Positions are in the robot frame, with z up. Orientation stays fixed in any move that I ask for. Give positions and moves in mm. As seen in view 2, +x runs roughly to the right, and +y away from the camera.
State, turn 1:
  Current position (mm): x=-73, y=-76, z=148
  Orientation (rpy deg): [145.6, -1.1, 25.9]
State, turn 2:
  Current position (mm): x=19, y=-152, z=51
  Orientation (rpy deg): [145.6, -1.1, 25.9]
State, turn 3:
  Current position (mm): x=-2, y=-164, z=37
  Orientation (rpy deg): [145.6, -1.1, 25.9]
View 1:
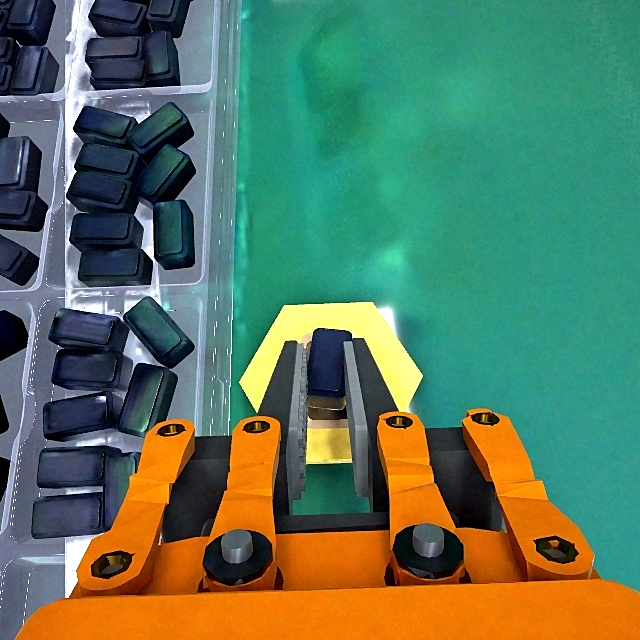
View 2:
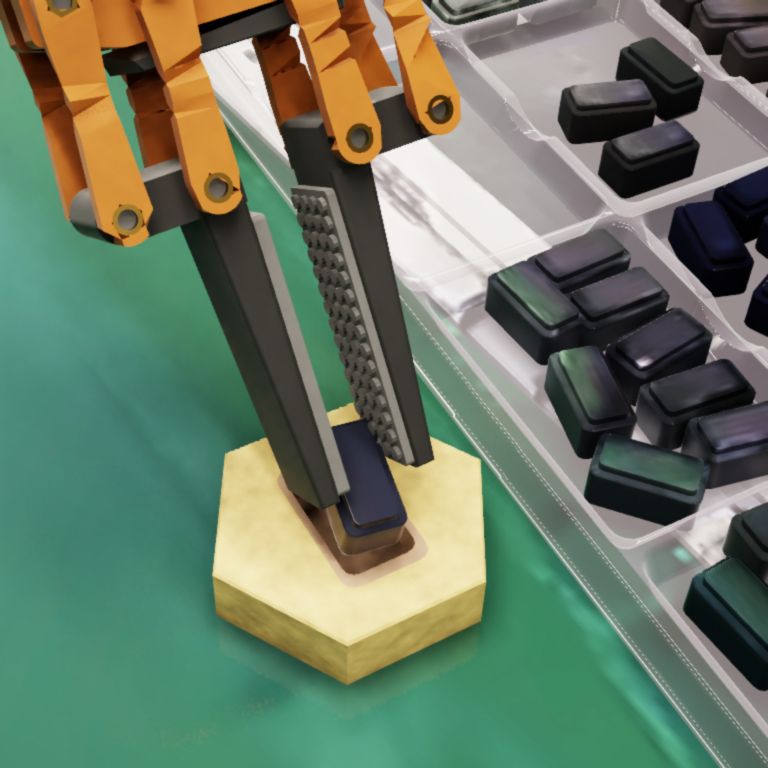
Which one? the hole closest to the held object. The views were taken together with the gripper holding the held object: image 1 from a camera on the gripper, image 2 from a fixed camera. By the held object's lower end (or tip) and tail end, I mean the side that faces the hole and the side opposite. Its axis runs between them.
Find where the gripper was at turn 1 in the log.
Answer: x=-73, y=-76, z=148

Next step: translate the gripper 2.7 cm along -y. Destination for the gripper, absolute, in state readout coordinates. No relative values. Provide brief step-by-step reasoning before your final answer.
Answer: Now at x=-2, y=-164, z=37
Move by x=0, y=-27, z=0
x: -2 + 0 = -2
y: -164 - 27 = -191
z: 37 + 0 = 37
Answer: x=-2, y=-191, z=37

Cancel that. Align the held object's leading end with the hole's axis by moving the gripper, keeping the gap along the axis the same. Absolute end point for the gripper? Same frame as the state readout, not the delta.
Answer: x=-2, y=-164, z=37
